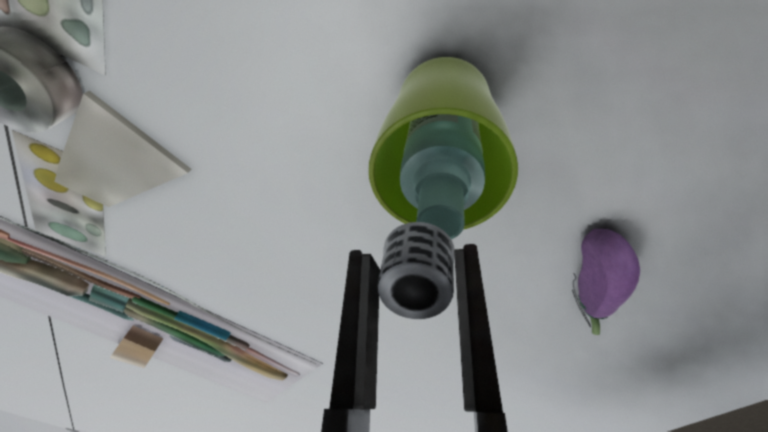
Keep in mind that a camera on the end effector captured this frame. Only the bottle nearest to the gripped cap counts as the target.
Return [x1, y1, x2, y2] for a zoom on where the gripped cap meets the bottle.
[350, 170, 540, 360]
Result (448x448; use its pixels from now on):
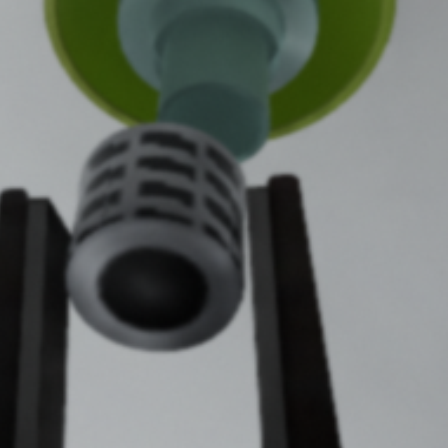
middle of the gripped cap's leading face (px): (162, 194)
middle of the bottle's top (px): (212, 126)
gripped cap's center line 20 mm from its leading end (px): (154, 275)
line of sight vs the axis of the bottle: 41.0 degrees
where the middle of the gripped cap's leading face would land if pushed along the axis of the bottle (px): (168, 124)

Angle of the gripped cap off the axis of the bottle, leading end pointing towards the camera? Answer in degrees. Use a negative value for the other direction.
-9.6

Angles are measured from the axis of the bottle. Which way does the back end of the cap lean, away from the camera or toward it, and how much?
Toward the camera, 9.6 degrees.

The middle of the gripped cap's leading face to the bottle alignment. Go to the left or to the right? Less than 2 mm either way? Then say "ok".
right

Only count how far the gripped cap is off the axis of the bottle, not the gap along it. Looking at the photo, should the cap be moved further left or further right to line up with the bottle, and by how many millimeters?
Further right, 7.9 mm

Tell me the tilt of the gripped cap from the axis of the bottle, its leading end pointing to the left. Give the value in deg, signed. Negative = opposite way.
0.0
